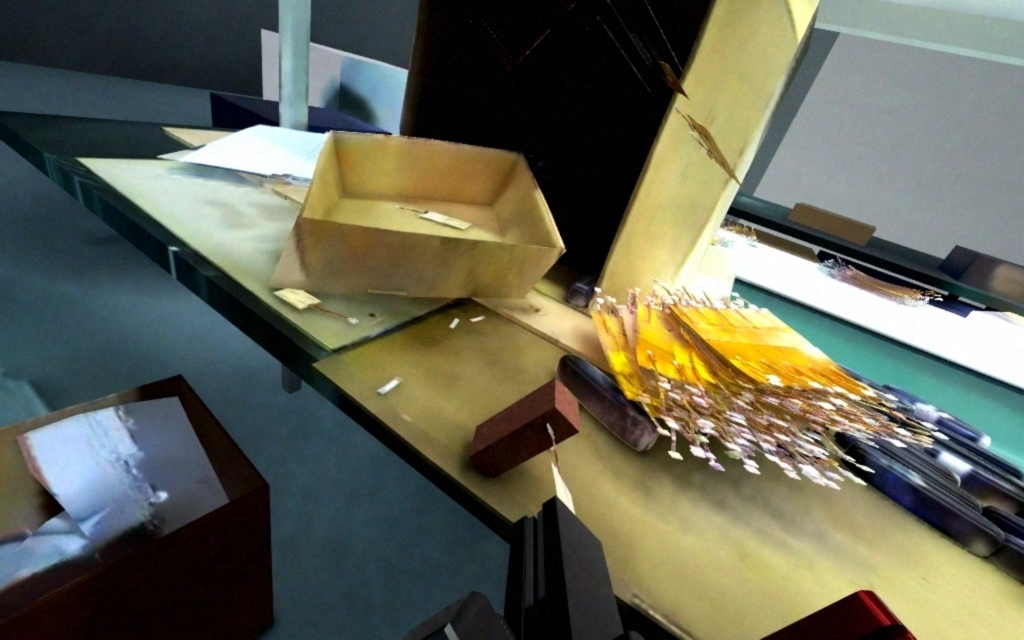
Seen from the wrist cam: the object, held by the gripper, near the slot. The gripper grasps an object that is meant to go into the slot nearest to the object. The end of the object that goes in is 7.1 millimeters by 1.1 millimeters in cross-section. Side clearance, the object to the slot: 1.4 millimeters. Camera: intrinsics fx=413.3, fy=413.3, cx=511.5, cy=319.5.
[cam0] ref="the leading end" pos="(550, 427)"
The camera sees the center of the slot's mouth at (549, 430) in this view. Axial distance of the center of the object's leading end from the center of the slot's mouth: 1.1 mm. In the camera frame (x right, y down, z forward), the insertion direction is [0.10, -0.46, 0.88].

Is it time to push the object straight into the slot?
Not yet. Swing the object's rear end 8° left and 7° away from the camera, pivoting on its leading end. Turn it 14° counterclockwise, as seen from its rear end. Shift the object 2.9 mm away from the camera. Then slide it straight in.
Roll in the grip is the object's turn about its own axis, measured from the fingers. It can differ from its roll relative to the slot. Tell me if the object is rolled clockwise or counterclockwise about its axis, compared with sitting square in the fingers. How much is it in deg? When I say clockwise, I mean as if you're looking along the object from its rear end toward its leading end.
Clockwise, 14°
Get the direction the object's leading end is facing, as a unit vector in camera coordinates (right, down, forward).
[-0.03, -0.35, 0.94]
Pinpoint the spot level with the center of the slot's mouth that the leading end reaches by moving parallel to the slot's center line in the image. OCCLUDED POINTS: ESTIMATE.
(550, 426)
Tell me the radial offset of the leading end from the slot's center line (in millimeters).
3.0 mm
